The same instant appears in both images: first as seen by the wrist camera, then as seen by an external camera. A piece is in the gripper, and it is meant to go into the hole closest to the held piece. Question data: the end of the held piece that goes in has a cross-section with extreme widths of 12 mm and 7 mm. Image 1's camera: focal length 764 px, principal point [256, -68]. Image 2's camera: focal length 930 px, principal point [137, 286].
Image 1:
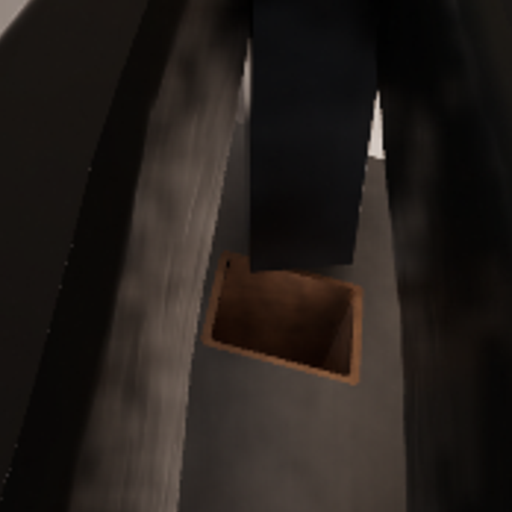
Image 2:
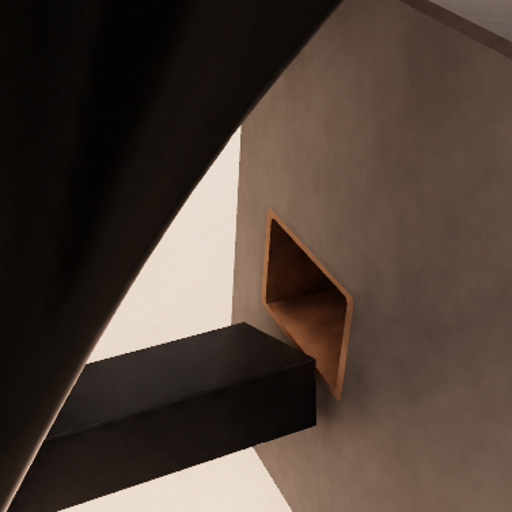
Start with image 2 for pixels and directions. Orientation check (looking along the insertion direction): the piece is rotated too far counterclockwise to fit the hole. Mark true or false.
True
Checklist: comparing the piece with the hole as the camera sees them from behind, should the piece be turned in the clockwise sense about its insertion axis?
Yes
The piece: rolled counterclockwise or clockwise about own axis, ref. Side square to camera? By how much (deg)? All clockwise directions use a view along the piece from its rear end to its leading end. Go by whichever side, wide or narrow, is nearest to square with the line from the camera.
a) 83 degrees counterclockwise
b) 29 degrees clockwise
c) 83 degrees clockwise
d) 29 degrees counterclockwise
b
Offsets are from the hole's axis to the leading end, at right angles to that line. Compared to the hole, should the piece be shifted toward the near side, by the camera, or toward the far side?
Toward the near side, 5.2 mm.
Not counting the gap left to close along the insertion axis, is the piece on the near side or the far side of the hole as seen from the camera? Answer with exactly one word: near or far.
far
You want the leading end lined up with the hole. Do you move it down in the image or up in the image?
Up
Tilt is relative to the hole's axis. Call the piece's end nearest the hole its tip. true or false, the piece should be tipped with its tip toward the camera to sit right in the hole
true
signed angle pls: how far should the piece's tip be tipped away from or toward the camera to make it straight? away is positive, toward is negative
-10°
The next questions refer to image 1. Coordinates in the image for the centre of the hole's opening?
[286, 313]
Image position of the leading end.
[297, 242]
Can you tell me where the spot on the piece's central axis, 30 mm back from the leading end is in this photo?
[309, 60]
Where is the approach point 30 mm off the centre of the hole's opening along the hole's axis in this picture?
[354, 125]
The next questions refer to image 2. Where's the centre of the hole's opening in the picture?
[302, 300]
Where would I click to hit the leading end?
[280, 371]
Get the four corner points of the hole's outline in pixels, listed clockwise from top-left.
[271, 215], [347, 299], [335, 392], [265, 302]
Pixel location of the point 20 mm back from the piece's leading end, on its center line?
[95, 426]
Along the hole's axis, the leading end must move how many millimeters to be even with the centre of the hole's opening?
1.7 mm
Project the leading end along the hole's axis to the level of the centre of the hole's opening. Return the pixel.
[295, 367]
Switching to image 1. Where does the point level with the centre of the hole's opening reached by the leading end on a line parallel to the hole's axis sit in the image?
[294, 250]
